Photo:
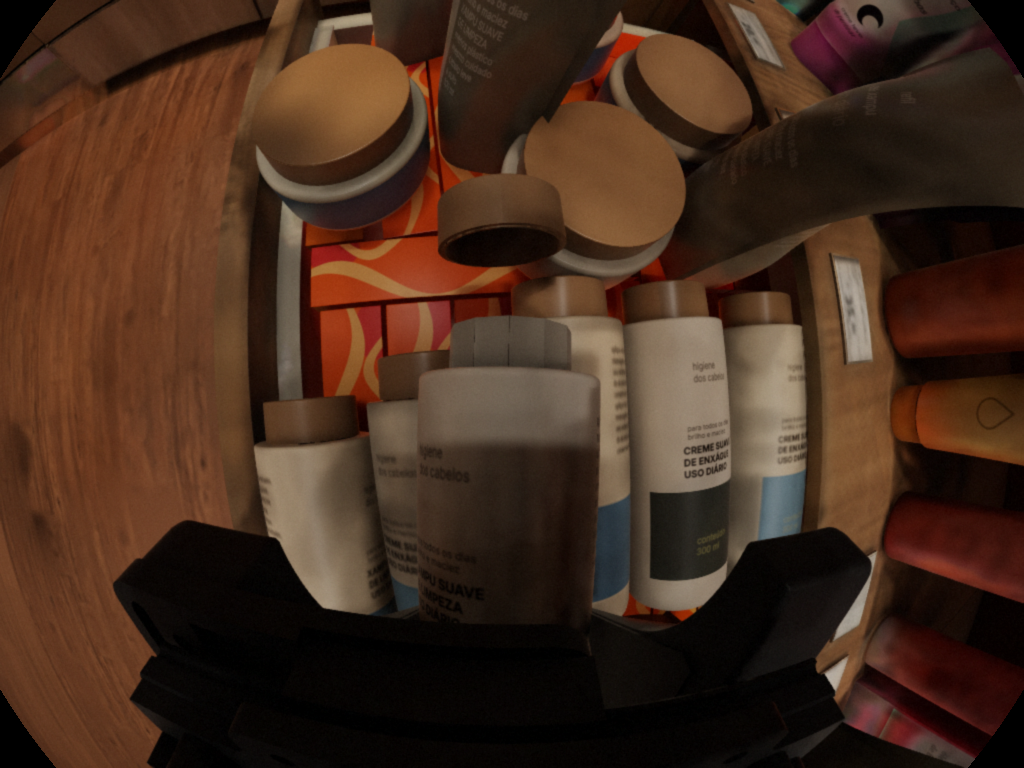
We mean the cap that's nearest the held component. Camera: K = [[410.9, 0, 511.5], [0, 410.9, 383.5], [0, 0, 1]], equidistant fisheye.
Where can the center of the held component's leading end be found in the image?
[510, 331]
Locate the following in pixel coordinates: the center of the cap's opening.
[502, 249]
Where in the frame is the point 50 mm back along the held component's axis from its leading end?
[507, 484]
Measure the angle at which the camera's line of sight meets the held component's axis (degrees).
77°
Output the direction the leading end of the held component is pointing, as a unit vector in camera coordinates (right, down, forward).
[0.02, -1.00, 0.10]
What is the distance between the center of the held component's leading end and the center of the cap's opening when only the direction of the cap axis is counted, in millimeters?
30.5 mm
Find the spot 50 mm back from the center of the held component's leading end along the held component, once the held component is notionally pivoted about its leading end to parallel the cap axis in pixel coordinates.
[522, 481]
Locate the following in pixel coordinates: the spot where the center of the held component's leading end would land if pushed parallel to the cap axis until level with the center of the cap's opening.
[503, 243]
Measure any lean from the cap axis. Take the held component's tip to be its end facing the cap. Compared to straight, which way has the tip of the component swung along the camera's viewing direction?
Away from the camera
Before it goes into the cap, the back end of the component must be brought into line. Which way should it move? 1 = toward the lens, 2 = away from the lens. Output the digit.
2
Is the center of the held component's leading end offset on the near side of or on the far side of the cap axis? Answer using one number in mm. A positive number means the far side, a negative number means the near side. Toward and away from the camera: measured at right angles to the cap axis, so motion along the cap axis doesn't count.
-5.9
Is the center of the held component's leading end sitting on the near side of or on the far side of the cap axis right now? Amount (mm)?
near side, 5.9 mm
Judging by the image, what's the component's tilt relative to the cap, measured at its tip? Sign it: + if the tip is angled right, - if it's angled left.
6°
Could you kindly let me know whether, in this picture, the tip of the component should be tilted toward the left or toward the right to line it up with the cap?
The tip should be tilted toward the left.
